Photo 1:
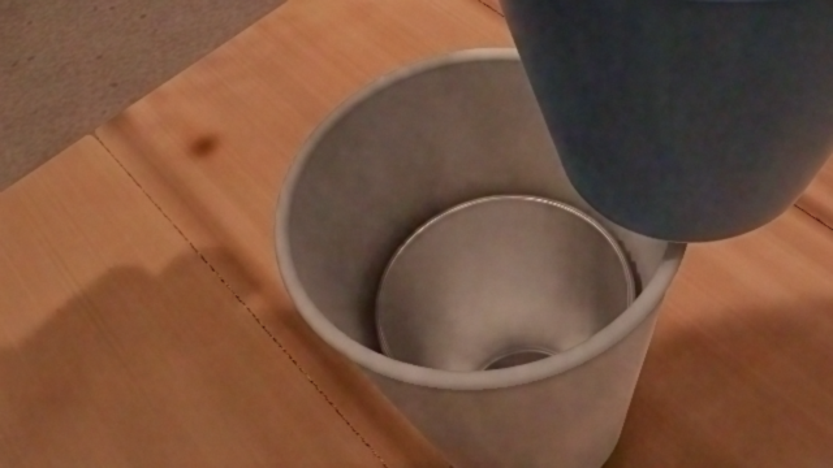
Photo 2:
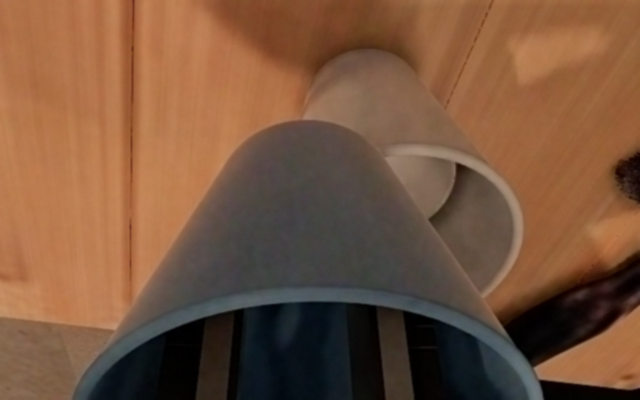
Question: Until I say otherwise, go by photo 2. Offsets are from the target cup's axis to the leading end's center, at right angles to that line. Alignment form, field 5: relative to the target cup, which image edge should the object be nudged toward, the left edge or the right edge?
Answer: Right edge
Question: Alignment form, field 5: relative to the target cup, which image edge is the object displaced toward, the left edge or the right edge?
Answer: Left edge
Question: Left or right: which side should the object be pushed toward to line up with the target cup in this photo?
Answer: right
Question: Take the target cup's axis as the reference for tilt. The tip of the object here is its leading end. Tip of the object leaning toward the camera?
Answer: No
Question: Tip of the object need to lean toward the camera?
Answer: Yes
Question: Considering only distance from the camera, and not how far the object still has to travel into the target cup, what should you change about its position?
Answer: Move it farther from the camera
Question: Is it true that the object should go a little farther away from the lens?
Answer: Yes
